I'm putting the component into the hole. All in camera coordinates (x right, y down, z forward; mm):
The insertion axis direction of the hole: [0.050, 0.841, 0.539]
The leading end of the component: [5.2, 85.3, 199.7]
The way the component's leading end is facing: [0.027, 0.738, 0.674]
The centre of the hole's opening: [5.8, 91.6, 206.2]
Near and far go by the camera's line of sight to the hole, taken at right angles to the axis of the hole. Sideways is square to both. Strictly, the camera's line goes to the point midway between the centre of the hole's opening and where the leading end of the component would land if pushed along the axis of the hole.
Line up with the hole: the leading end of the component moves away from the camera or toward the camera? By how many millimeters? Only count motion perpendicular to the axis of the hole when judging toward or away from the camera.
Away, 2 mm
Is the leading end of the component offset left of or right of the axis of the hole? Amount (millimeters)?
0 mm
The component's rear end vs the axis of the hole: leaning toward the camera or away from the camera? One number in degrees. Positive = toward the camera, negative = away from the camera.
+9.8
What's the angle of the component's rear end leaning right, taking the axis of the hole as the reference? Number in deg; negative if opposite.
+1.0
